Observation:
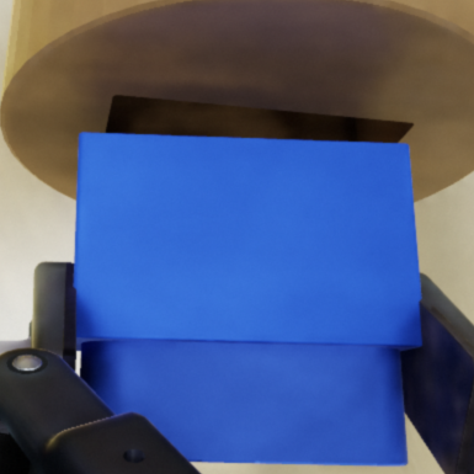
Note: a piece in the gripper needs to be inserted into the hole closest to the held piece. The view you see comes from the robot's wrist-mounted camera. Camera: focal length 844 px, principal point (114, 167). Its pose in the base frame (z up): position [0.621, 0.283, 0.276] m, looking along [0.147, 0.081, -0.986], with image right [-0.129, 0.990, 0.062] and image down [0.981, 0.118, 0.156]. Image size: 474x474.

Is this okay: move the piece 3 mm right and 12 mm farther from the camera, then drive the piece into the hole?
No. Tilt the piece's tail end 9° closer to the camera, pivoting on its leading end. Twist it 3° clockwise, as seen from its tail end. Then make that move, and slide it straight in.
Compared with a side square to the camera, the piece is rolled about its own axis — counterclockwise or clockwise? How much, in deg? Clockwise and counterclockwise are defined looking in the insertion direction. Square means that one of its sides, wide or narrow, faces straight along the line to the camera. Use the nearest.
10° clockwise
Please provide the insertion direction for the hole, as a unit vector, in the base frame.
[-0.83, -0.03, -0.56]
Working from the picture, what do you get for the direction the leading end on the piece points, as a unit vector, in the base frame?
[-0.90, -0.07, -0.43]
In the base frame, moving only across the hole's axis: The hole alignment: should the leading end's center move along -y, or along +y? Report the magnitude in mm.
6 mm +y
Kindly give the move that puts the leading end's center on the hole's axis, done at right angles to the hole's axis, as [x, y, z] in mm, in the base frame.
[5.8, 6.5, -8.8]
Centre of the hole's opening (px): (247, 143)
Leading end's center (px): (231, 161)
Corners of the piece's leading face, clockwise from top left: (78, 131), (410, 143), (358, 186), (78, 177)
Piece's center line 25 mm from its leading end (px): (233, 282)
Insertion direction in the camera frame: [0.05, -0.90, 0.43]
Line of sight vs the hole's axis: 63°
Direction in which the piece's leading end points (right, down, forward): [0.02, -0.96, 0.29]
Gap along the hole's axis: 10 mm
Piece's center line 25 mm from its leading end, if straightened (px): (232, 277)
